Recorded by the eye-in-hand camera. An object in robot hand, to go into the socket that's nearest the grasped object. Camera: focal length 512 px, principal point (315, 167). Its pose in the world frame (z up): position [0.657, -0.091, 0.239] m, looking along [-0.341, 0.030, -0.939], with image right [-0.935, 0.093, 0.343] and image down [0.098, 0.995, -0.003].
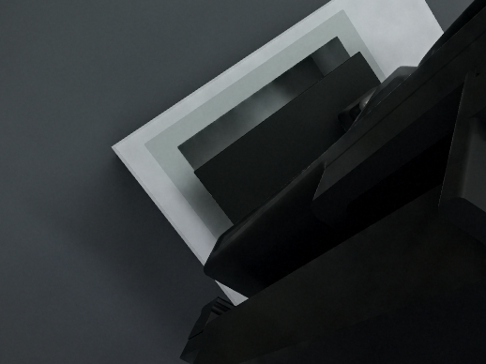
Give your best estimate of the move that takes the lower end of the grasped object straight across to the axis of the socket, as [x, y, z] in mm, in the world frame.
[1.6, -8.0, 0.0]
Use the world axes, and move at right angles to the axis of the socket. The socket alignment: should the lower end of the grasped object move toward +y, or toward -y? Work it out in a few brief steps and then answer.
Move toward the bottom of the picture ≈ -7.8 mm, along [0.09, 1.00, 0.00]
Move further from the camera ≈ -2.3 mm, along [-1.00, 0.09, 0.00]
y: -7.8 × 1.0 + -2.3 × 0.09 = -8.0 mm
Answer: -y
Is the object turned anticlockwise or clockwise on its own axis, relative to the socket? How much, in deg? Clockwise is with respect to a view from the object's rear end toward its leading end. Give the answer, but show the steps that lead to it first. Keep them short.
Across its leading end, its midline runs from (279, 109) to (378, 247)
Matched to the socket, that would run from (279, 108) to (377, 247)
So it's rolled about 0°
Answer: 0°
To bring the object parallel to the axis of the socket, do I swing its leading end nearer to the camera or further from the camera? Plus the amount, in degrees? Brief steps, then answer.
Leading end at (330, 179)
10 mm back along its center line: (339, 180)
If it were straight, that would be at (341, 180)
The difference has a component of 2.2 px nearer to the camera
At about 2.8 px/mm, that's 2.2 / 2.8 = 0.8 mm
Its rear end leans asin(0.8 / 10) = 5° that way, so its leading end points further from the camera
Answer: nearer, 5°
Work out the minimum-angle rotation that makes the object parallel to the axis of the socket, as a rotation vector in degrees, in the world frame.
[-1, -4, 0]
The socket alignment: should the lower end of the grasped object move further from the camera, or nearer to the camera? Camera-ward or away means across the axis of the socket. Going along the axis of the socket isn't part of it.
nearer
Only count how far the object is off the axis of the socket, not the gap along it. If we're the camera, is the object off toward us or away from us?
away from us
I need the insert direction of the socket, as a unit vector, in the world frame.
[0.00, 0.00, -1.00]
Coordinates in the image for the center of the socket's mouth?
(309, 158)
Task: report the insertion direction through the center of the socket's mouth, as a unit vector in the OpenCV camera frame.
[-0.34, 0.00, 0.94]
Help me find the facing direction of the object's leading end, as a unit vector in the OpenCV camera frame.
[-0.27, 0.01, 0.96]
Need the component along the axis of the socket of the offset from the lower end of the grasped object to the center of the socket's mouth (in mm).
14.9 mm
